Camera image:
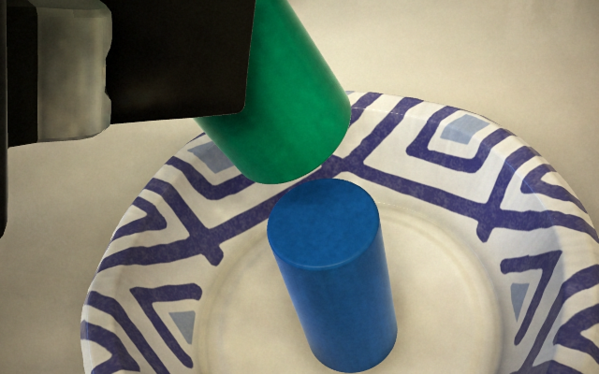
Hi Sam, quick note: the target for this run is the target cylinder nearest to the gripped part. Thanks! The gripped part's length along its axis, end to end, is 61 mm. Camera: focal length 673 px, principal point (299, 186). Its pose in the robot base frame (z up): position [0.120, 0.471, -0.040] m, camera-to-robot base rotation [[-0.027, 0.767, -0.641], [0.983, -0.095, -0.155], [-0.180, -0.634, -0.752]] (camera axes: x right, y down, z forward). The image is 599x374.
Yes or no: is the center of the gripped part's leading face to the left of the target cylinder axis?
Yes

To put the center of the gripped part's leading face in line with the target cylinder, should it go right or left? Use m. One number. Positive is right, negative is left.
0.0013

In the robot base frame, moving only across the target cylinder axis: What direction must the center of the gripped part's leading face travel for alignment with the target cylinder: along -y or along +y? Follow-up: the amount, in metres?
+y, 0.0009 m

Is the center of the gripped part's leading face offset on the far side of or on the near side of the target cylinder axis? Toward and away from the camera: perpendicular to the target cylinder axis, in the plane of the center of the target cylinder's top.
Near side

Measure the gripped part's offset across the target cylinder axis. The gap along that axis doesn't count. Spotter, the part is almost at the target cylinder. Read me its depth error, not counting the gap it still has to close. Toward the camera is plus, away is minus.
+1.4 mm

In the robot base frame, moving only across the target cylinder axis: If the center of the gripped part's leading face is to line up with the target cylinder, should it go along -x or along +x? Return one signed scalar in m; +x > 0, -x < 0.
-0.0016

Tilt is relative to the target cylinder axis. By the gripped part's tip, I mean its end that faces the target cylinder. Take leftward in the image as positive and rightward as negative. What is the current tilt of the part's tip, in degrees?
-16.8°

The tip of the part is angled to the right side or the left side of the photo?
It is angled to the right side.

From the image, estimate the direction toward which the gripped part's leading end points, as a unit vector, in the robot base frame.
[-0.03, 0.29, -0.96]

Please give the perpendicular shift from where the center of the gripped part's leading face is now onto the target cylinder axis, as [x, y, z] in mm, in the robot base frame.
[-1.6, 0.9, 0.0]

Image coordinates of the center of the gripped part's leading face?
(293, 132)

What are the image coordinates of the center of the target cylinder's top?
(321, 219)

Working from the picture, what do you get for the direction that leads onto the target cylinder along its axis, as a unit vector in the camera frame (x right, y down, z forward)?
[0.18, 0.63, 0.75]

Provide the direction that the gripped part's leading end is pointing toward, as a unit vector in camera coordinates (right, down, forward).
[0.46, 0.55, 0.69]

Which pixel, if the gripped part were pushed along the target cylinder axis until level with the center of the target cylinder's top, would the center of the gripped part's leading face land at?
(318, 225)

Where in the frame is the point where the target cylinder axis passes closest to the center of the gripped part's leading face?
(297, 126)
